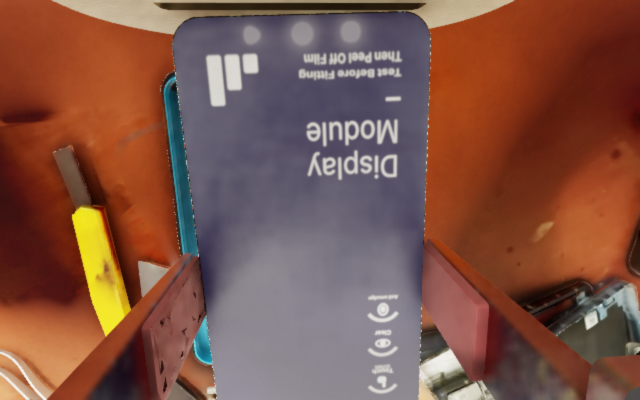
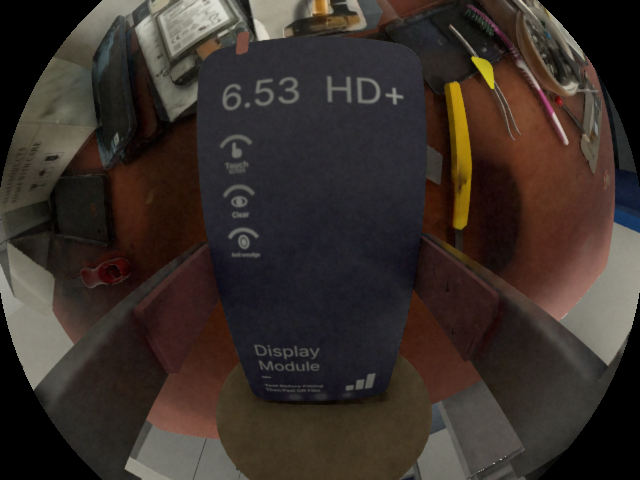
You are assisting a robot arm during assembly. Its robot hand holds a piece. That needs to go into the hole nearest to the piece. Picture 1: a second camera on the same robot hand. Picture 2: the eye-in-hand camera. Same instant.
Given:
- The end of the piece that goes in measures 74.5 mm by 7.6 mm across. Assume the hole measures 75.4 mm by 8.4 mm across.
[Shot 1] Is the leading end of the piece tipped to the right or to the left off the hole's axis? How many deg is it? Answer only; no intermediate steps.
1 deg left
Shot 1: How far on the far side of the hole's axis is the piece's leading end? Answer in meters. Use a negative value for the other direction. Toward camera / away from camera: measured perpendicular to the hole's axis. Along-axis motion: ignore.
0.001
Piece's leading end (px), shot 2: (320, 396)
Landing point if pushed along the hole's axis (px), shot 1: (302, 7)
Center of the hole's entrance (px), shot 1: (293, 6)
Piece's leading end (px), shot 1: (302, 15)
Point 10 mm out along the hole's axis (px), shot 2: (324, 390)
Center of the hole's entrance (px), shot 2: (324, 399)
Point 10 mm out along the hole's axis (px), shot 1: (294, 44)
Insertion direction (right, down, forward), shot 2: [0.00, 0.95, 0.31]
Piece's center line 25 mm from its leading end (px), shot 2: (319, 371)
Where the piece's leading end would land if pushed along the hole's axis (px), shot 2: (320, 398)
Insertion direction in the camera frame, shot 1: [-0.02, -0.97, -0.25]
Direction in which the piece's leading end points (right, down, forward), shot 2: [0.02, 0.95, 0.32]
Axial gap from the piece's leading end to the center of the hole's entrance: 0.002 m
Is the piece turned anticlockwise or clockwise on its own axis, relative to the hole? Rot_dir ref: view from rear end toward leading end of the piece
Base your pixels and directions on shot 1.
Anticlockwise
